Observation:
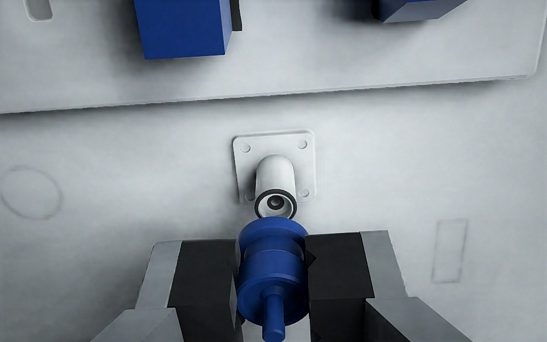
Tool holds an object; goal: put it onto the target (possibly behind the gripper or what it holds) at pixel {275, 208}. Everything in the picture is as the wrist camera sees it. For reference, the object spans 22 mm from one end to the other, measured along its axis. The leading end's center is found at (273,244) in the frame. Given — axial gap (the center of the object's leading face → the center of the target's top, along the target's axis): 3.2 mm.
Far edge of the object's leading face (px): (274,271)
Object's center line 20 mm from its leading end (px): (273,327)
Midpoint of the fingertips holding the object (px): (273,256)
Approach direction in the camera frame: [-0.01, -0.48, 0.88]
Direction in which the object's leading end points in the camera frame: [0.00, -0.55, 0.84]
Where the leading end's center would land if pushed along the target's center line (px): (273,234)
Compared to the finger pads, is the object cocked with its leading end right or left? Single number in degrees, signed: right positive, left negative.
0
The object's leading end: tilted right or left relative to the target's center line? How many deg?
0°
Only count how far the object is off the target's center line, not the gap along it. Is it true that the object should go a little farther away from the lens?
No
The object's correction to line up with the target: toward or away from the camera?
Toward
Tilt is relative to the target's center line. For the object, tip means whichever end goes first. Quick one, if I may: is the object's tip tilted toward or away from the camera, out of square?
Toward
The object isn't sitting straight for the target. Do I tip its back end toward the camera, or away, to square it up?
Toward
